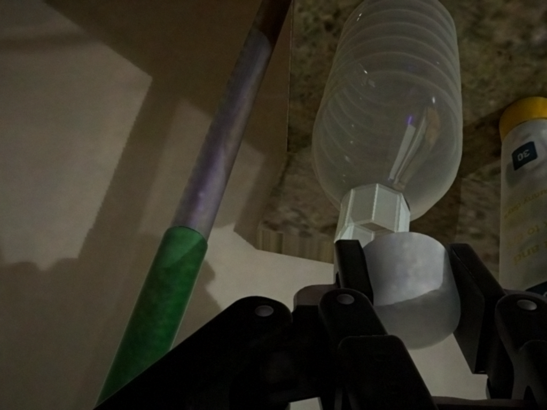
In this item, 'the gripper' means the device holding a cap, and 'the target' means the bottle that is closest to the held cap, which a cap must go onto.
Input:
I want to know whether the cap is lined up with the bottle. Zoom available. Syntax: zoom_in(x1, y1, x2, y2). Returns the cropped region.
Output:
zoom_in(300, 110, 540, 350)
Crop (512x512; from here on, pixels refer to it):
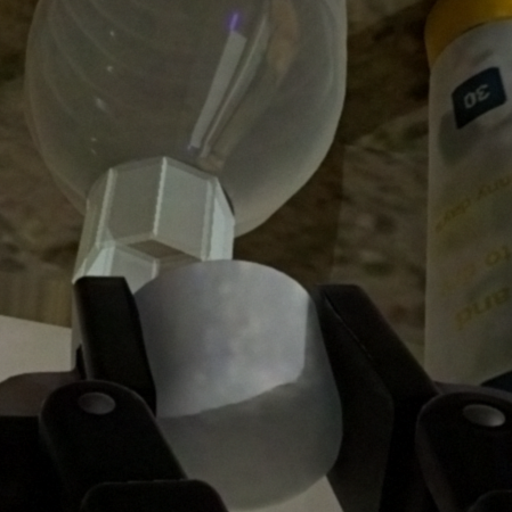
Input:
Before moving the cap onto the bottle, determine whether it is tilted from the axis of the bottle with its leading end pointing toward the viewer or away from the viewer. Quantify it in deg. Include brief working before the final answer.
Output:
If it were straight, the cap would be seen about 46° from end-on
It's seen about 45° from end-on
Its rear end leans 46 - 45 = 1° toward the viewer, so its leading end points away from the viewer
Answer: 1° away
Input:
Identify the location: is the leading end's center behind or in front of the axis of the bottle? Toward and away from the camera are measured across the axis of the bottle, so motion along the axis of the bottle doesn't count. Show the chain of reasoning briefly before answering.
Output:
Leading end at (215, 333), bottle at (149, 289)
Gap along the axis ≈ 9.5 mm
Pushed straight on, it lands at (218, 287)
Its miss has a component of 10.6 px toward the viewer
Scale that way ≈ 4.83 px/mm
Offset = 10.6 / 4.83 = 2.2 mm
Answer: in front
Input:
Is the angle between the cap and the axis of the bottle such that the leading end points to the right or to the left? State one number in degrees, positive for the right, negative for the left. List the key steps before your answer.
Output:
Leading end at (215, 333)
20 mm back along its center line: (236, 443)
If it were straight, that would be at (206, 444)
The difference has a component of 29.3 px to the right
At about 8.02 px/mm, that's 29.3 / 8.02 = 3.7 mm
Its rear end leans asin(3.7 / 20) = 11° that way, so its leading end points to the left
Answer: -11
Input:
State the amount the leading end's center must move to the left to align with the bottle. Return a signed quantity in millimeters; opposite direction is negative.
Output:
10.1
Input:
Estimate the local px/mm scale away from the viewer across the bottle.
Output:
4.8
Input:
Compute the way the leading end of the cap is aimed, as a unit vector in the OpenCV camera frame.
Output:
[0.05, -0.62, 0.78]
